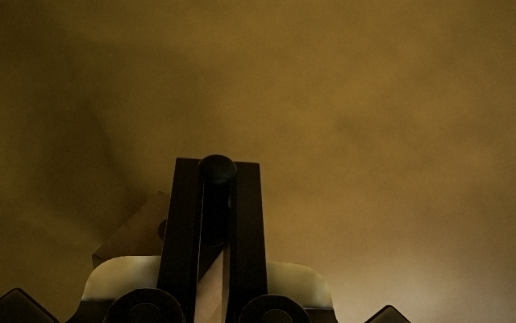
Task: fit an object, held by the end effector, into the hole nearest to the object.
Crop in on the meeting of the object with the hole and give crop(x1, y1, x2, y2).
crop(120, 90, 320, 290)
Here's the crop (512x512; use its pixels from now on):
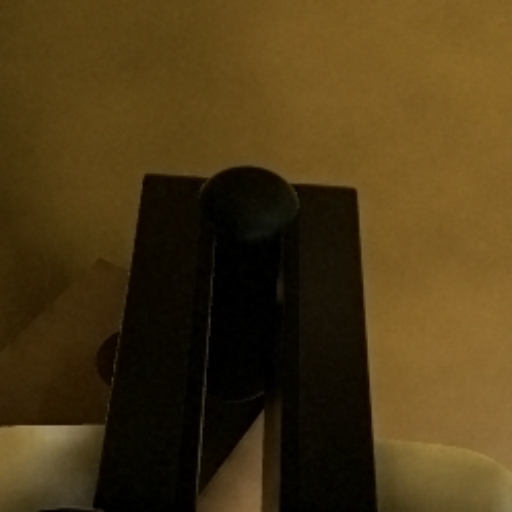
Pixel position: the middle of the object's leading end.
(232, 374)
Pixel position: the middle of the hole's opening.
(145, 360)
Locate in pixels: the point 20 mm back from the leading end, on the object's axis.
(246, 229)
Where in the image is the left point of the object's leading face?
(187, 372)
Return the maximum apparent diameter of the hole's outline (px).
99 px
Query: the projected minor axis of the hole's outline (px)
72 px
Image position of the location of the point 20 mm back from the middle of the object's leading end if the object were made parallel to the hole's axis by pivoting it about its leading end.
(246, 222)
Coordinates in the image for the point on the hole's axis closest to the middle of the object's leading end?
(145, 351)
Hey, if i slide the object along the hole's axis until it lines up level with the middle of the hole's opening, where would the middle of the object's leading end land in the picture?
(231, 383)
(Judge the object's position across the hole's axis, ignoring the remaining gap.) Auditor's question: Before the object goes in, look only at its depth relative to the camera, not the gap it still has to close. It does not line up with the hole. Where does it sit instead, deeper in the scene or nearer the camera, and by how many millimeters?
Nearer the camera, 2.6 mm
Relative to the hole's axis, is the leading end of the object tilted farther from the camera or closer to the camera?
Farther
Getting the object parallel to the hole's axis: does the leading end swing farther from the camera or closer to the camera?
Closer
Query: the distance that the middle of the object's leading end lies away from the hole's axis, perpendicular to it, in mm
9.1 mm
